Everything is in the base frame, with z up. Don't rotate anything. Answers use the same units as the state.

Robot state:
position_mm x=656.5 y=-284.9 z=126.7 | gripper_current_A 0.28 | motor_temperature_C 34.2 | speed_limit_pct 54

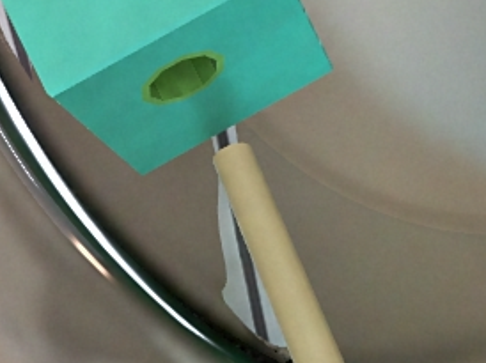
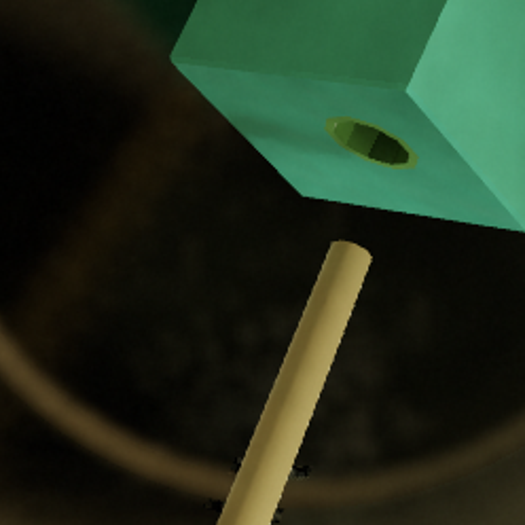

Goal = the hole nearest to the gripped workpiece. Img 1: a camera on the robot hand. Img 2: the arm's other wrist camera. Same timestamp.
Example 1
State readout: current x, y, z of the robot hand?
x=656.5 y=-284.9 z=126.7
